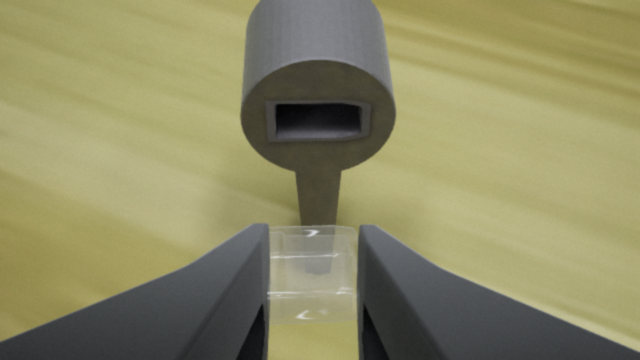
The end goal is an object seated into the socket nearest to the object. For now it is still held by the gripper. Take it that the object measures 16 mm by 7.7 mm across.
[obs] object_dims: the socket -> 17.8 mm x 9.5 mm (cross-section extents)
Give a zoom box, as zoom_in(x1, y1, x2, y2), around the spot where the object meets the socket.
zoom_in(190, 50, 500, 360)
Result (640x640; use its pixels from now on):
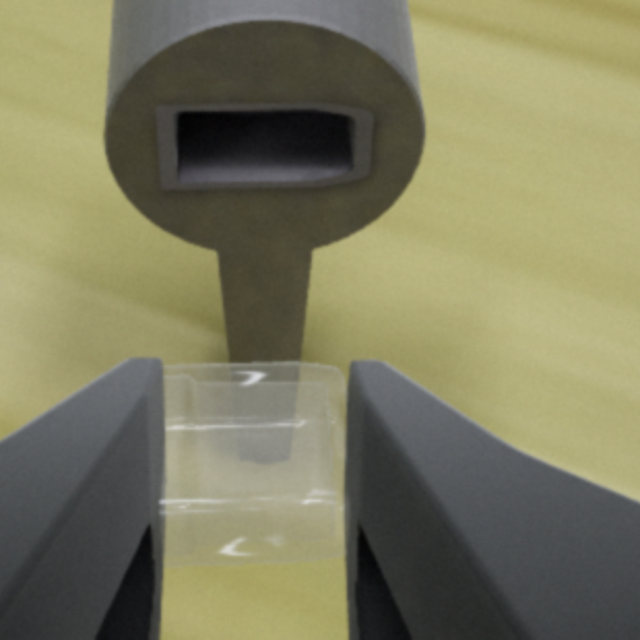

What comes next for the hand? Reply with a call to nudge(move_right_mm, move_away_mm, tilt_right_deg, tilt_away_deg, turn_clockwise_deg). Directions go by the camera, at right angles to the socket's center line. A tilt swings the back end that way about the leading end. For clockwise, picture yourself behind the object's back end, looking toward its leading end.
nudge(1.9, 0.7, 1, 5, 2)

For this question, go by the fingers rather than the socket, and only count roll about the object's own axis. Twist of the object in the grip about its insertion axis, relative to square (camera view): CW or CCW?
CCW

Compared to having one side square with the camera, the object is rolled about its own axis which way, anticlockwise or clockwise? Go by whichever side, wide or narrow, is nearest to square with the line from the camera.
Anticlockwise
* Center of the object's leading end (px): [251, 386]
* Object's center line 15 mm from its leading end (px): [252, 524]
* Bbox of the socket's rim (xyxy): [174, 110, 355, 182]
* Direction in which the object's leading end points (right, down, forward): [-0.01, -0.67, 0.74]
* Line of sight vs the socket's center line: 42.2°
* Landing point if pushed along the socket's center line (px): [245, 142]
